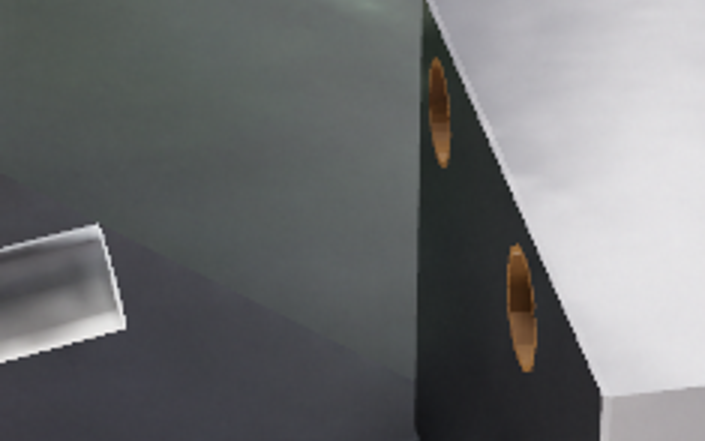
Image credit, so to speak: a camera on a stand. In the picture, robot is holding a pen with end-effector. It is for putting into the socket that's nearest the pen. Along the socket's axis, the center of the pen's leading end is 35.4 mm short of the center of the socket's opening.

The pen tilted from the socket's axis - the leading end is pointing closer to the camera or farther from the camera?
closer

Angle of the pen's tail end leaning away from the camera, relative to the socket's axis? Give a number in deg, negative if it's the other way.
6
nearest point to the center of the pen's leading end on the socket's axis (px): (118, 350)
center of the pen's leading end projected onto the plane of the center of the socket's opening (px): (513, 238)
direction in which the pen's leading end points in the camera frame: [0.93, -0.24, 0.29]
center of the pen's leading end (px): (111, 276)
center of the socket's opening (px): (521, 308)
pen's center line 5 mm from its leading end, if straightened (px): (51, 282)

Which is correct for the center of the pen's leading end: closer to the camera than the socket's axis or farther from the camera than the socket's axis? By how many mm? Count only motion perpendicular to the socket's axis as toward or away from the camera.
farther, 0.5 mm
